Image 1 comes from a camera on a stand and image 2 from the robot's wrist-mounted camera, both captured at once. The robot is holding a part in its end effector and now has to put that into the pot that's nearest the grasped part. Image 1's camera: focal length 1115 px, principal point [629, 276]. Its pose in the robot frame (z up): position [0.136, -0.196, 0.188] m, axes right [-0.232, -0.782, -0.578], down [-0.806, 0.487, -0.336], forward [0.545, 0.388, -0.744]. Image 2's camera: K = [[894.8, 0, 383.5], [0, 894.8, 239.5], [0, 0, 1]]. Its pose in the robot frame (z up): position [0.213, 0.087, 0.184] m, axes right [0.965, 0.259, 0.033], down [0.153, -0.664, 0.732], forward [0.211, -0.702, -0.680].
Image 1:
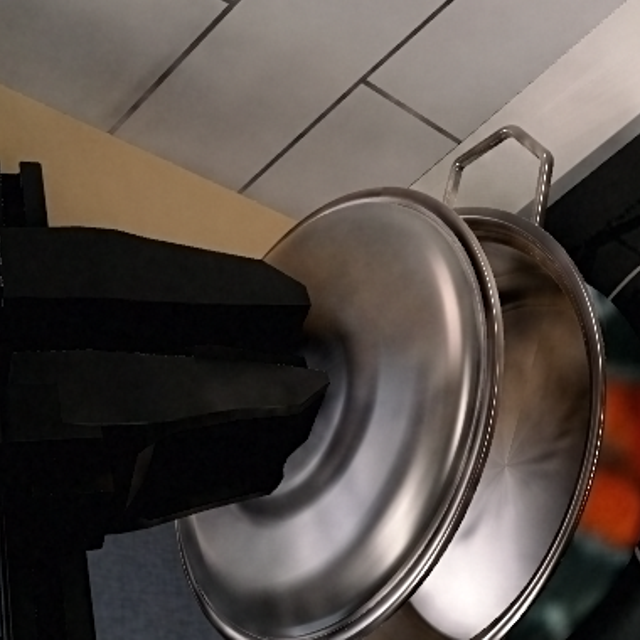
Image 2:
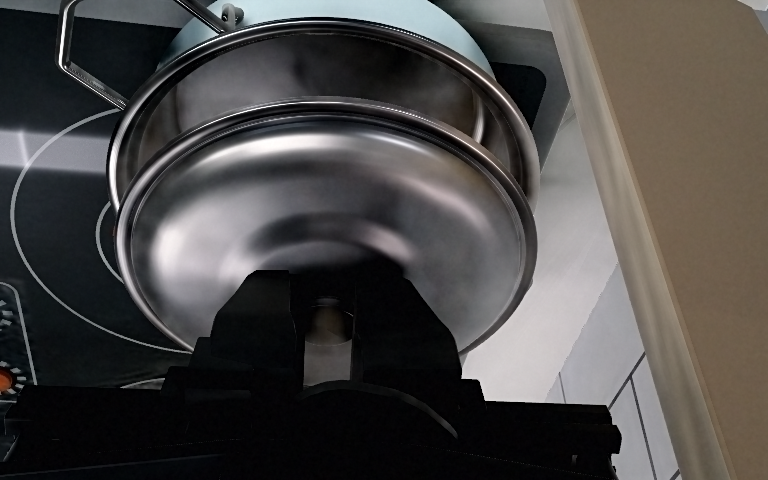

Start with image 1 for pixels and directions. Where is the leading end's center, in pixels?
[326, 410]

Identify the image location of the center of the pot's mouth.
[404, 434]

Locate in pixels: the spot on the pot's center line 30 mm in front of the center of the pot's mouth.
[284, 396]

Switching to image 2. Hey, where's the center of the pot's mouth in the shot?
[326, 203]

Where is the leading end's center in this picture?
[328, 262]

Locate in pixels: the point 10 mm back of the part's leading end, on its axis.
[327, 297]

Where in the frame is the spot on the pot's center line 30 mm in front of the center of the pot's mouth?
[324, 303]

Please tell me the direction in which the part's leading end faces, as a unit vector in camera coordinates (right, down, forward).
[-0.02, -0.72, 0.70]

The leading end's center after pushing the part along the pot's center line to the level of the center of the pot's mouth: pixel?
[329, 200]

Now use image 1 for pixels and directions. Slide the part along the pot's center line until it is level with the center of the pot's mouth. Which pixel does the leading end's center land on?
[400, 434]

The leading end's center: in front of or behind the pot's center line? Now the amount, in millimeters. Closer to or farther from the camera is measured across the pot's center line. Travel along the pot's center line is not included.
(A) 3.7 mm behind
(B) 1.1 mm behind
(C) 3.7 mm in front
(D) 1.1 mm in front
B

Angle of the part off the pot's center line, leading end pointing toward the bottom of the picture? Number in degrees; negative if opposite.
-1
